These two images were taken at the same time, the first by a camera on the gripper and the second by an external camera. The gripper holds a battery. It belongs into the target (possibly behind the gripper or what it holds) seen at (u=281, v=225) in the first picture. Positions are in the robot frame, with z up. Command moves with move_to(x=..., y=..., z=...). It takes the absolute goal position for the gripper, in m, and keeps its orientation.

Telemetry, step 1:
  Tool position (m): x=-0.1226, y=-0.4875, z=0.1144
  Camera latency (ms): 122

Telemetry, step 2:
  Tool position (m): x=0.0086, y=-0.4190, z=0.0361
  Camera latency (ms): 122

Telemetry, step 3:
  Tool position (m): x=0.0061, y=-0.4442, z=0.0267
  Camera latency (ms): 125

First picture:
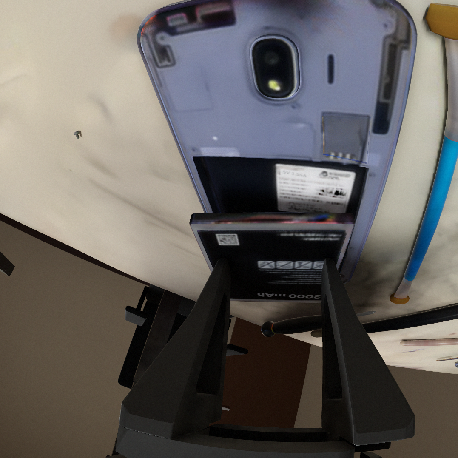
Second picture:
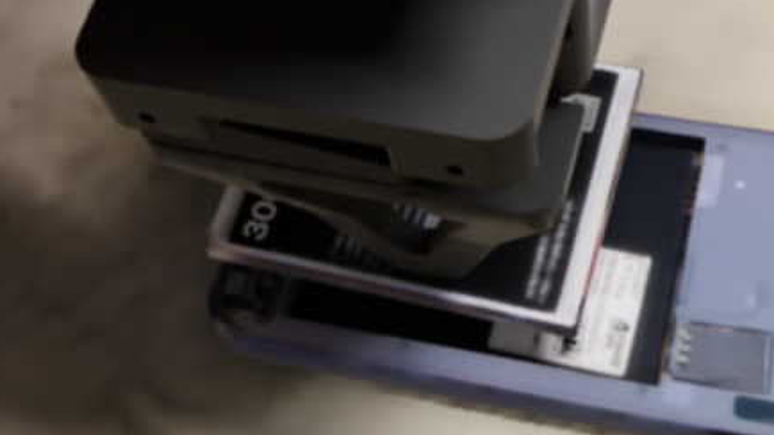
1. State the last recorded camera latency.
125 ms

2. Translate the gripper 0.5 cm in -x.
move_to(x=0.0011, y=-0.4442, z=0.0267)

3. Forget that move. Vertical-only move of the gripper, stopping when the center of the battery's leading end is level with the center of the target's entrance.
move_to(x=0.0061, y=-0.4442, z=0.0148)
